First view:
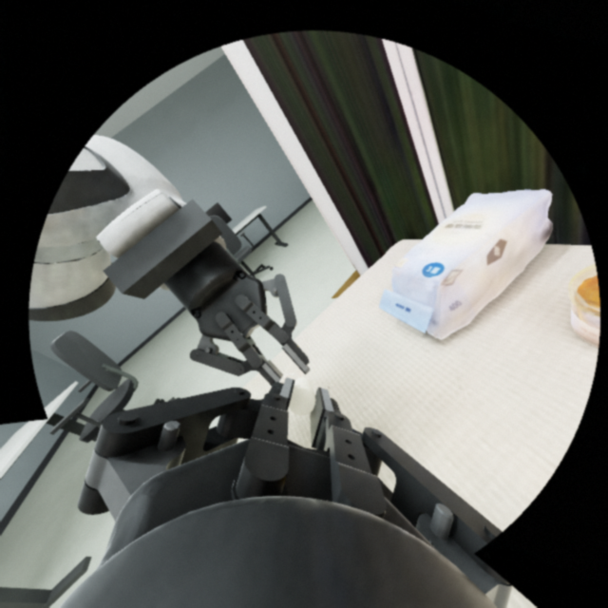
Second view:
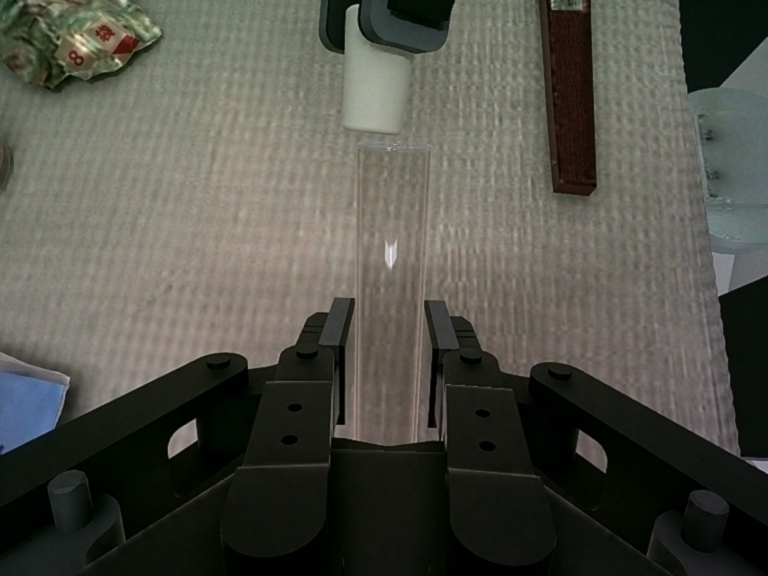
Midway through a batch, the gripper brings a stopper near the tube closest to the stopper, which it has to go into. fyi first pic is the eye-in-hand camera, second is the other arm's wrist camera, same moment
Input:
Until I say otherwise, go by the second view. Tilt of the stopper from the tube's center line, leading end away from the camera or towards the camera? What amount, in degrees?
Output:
towards, 4.0°
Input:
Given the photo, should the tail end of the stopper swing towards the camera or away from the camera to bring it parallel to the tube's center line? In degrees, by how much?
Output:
towards, 4.0°
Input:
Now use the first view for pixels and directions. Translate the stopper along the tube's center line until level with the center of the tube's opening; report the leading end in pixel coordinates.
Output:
[302, 386]
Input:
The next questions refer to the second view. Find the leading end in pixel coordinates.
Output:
[371, 132]
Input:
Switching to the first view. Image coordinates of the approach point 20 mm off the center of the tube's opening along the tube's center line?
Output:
[289, 391]
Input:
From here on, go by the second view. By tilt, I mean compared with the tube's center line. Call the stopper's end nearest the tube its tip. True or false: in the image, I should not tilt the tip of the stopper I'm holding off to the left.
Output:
True
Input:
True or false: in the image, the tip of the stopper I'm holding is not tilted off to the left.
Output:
False
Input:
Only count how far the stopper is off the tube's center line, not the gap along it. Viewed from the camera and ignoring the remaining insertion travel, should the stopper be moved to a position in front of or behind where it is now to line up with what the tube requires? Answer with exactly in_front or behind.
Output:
in_front
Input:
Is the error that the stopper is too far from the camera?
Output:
Yes
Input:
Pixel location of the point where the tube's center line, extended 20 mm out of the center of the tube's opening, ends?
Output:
[397, 61]
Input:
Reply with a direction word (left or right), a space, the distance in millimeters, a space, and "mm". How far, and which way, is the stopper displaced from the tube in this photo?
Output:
left 6.2 mm
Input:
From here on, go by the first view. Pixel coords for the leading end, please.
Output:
[302, 387]
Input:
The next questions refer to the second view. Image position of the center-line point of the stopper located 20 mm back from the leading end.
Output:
[379, 54]
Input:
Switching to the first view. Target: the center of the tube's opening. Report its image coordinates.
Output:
[291, 385]
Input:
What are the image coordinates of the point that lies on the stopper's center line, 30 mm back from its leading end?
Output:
[301, 401]
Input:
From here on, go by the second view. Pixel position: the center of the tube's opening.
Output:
[394, 144]
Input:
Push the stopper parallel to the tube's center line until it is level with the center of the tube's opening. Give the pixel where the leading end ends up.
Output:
[371, 141]
